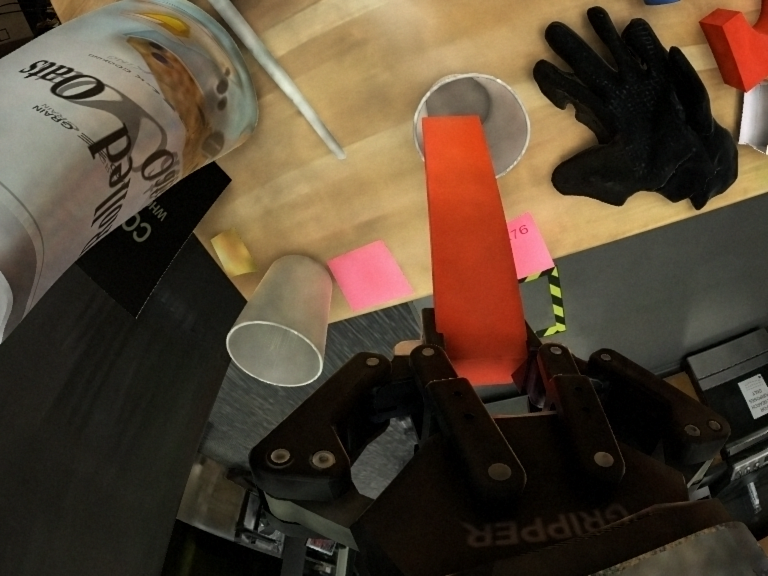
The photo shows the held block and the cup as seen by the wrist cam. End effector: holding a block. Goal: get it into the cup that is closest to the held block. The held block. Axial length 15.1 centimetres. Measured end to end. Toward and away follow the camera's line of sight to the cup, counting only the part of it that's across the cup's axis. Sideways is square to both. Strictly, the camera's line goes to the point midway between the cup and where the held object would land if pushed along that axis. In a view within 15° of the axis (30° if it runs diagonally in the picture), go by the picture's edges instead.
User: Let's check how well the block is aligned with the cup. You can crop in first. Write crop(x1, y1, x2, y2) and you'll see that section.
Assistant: crop(280, 0, 660, 380)
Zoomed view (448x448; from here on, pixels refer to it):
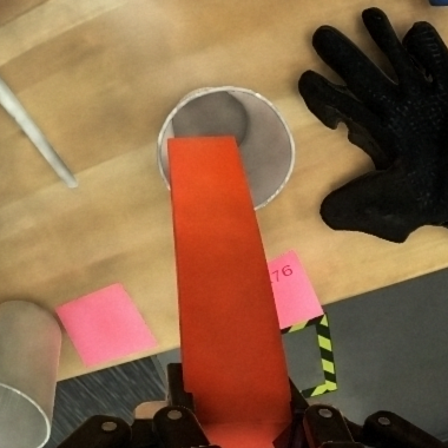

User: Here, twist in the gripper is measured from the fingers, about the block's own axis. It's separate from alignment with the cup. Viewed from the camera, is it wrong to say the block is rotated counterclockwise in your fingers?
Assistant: No

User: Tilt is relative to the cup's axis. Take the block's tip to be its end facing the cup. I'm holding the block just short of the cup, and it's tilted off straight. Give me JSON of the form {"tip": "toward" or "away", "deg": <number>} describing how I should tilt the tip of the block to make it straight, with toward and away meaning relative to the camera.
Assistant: {"tip": "away", "deg": 19}

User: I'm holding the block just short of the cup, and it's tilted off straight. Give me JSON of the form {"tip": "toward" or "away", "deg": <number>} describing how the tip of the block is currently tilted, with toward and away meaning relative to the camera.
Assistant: {"tip": "toward", "deg": 19}
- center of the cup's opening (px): [227, 155]
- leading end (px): [200, 163]
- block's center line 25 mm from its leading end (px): [205, 193]
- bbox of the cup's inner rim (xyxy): [161, 90, 291, 215]
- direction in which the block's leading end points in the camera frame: [0.02, -0.87, 0.50]
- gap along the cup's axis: 8.3 mm
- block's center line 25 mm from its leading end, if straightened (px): [205, 178]
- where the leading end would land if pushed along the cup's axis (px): [199, 159]
